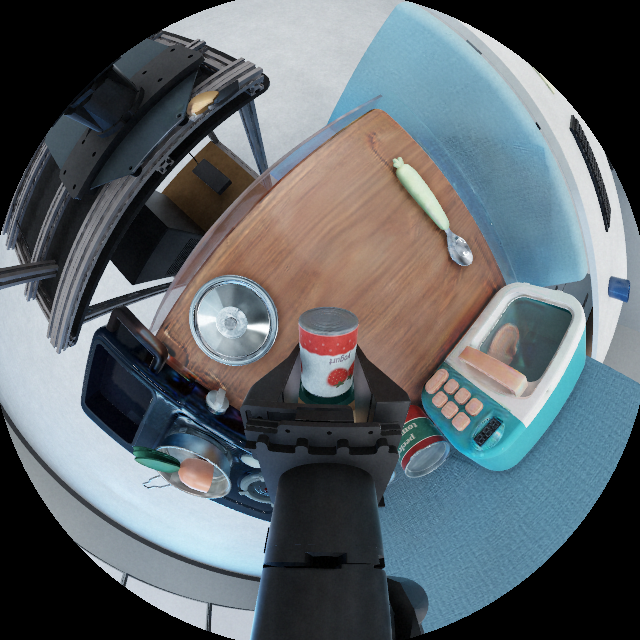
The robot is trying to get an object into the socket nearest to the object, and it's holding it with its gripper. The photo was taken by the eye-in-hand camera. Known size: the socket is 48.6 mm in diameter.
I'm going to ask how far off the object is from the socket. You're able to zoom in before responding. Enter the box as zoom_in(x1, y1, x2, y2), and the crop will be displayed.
zoom_in(250, 290, 390, 430)
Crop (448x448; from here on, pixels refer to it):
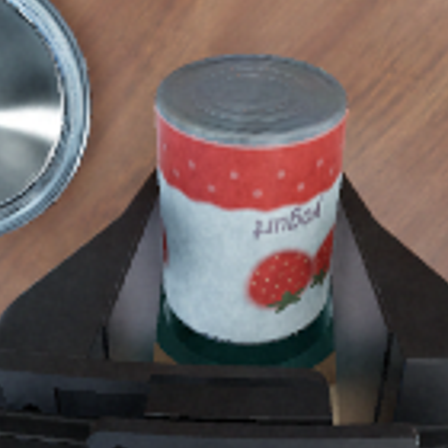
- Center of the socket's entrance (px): [248, 302]
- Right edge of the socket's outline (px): [332, 302]
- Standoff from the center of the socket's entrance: 9.2 mm
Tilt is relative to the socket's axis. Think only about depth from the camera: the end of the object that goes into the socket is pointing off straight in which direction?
Toward the camera
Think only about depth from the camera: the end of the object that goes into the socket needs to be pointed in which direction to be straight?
Away from the camera
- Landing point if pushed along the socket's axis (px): [246, 310]
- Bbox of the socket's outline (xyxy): [164, 247, 331, 367]
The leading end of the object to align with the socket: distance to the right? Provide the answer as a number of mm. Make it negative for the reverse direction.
0.7
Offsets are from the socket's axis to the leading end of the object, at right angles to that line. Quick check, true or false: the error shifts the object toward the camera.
True
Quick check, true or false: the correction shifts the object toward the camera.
False
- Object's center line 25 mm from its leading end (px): [248, 216]
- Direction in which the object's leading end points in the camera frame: [-0.01, 0.89, 0.45]
